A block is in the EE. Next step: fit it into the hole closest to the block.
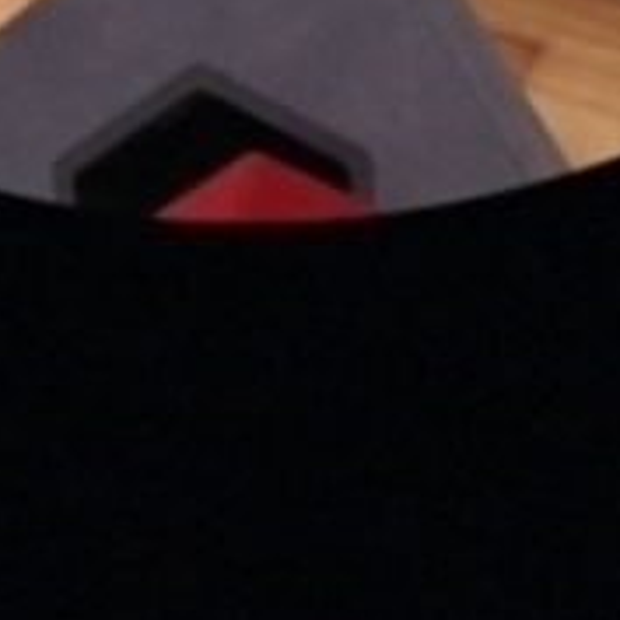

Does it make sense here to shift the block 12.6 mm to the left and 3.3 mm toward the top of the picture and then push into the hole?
Not yet. Tilt the block's rear end 13° to the left and 2° toward the top of the picture, pivoting on its leading end. Then make that move, and push it straight in.
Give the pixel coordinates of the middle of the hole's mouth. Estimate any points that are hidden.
[212, 252]
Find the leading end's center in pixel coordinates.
[266, 316]
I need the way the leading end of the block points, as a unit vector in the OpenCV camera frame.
[0.09, -0.29, 0.95]
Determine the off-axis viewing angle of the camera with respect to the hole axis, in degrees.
23°
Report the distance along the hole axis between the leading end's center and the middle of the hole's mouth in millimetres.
16.6 mm
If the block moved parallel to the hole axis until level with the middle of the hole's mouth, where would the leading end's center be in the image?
[299, 283]
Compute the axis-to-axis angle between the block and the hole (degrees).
14°
